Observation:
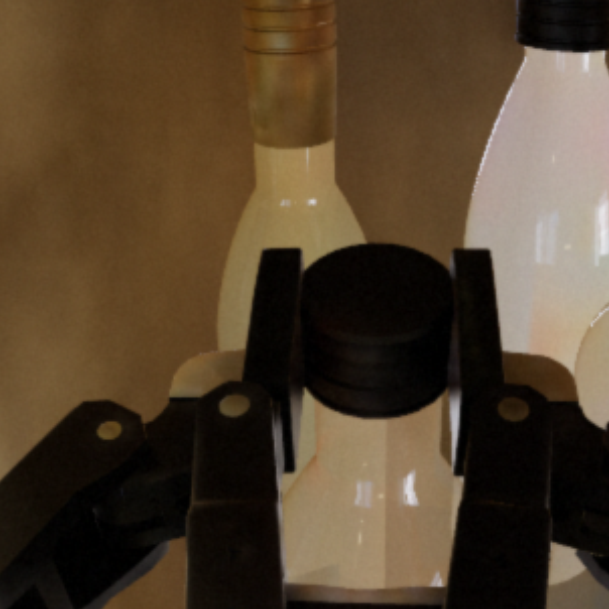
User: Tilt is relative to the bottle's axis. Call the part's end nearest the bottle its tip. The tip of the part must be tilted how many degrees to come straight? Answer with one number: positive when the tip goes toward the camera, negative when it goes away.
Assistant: +11°
